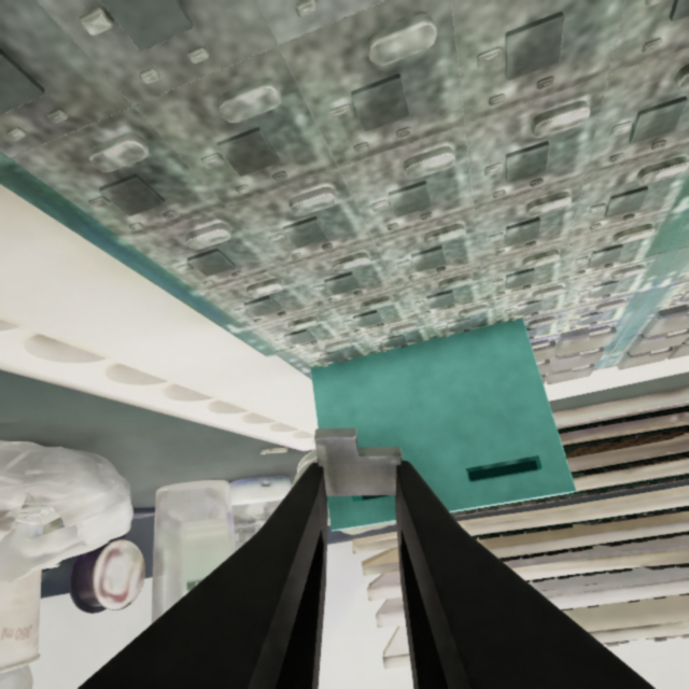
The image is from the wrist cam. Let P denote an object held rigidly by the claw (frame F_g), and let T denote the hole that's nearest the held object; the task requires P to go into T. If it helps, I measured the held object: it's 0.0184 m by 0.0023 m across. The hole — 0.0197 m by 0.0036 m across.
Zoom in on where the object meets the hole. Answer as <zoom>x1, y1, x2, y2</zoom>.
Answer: <zoom>280, 410, 450, 580</zoom>
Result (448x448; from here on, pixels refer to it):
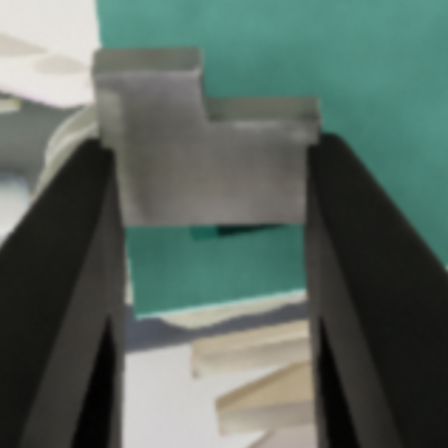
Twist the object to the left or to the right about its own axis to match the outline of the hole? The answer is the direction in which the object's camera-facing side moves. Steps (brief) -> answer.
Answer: Across its leading end, its midline runs from [110, 217] to [318, 214]
Matched to the hole, that would run from [110, 223] to [317, 208]
So it's rolled about 4° to the left
So: right
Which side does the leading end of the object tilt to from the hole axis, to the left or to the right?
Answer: left
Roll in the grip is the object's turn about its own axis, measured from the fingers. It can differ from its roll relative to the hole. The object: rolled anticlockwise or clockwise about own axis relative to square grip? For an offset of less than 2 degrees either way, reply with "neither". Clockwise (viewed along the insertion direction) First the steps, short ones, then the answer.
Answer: Across its leading end, its midline runs from [110, 217] to [318, 214]
Square in the fingers, that would run from [110, 218] to [318, 213]
So it's rolled about 0°
So: neither
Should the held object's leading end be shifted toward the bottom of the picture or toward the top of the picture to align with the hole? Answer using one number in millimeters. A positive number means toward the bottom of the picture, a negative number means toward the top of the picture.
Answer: -1.7
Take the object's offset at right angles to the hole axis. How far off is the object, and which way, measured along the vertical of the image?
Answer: 1.7 mm toward the bottom
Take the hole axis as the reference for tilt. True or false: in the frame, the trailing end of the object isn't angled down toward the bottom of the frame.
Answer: True
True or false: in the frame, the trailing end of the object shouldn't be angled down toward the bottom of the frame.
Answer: False
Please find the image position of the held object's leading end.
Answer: [213, 216]
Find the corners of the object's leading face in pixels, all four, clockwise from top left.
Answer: [111, 206], [317, 203], [319, 225], [109, 228]
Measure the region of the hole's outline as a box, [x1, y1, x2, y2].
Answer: [186, 177, 367, 242]
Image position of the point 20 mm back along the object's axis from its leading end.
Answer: [206, 58]
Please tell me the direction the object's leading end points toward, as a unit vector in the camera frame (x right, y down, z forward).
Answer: [0.05, 0.80, 0.59]
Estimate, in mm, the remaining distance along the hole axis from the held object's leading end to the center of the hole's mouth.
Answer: Hard to tell from nearly end-on: roughly 19 to 34 mm. A look from the side would help.
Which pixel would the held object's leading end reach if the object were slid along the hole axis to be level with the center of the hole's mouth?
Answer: [278, 226]
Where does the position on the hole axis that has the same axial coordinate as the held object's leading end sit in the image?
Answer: [209, 196]
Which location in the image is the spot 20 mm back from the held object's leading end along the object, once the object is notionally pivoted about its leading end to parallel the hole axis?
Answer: [145, 205]
